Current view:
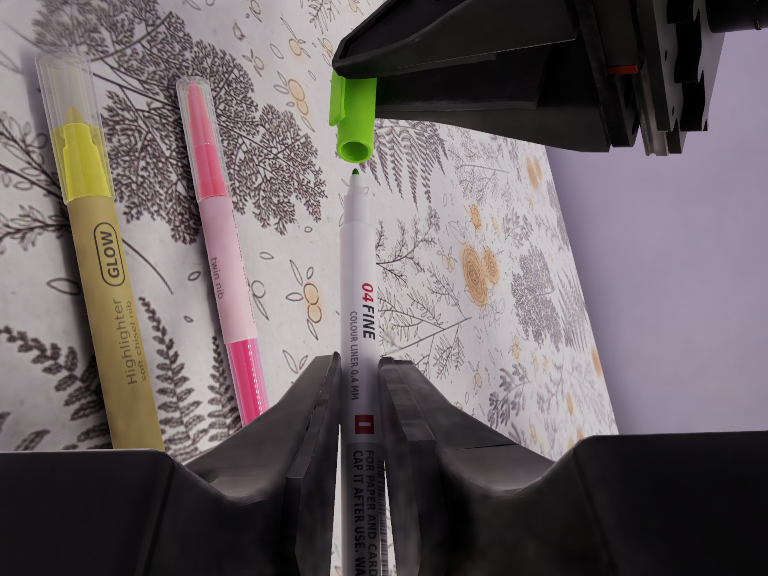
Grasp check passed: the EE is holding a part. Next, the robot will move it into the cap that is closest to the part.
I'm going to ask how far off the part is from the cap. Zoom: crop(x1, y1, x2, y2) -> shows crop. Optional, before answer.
crop(320, 120, 450, 250)
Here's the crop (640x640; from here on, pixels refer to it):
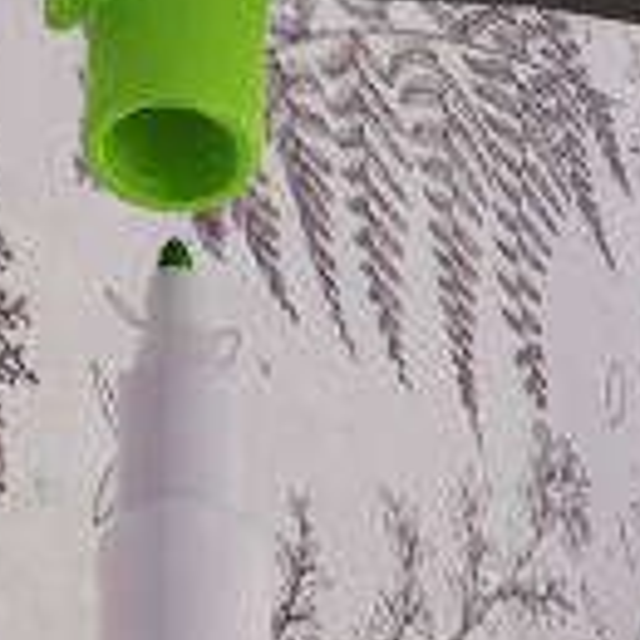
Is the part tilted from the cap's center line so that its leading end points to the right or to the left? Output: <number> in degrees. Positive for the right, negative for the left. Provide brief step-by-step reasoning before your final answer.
Leading end at (174, 239)
20 mm back along its center line: (180, 499)
If it were straight, that would be at (157, 501)
The difference has a component of 22.5 px to the right
At about 16.85 px/mm, that's 22.5 / 16.85 = 1.3 mm
Its rear end leans asin(1.3 / 20) = 4° that way, so its leading end points to the left
=> -4
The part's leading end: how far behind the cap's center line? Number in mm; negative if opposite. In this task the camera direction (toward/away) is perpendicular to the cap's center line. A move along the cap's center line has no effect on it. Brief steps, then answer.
Leading end at (174, 239), cap at (170, 153)
Gap along the axis ≈ 3.1 mm
Pushed straight in, it lands at (176, 200)
Its miss has a component of 45.7 px away from the viewer
Scale that way ≈ 10.73 px/mm
Offset = 45.7 / 10.73 = 4.3 mm
=> 4.3
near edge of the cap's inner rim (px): (173, 106)
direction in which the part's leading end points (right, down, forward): [-0.04, -0.87, 0.49]
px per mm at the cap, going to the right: 16.2
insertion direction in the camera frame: [0.03, -0.88, 0.48]
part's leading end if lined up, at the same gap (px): (167, 193)
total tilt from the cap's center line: 4°
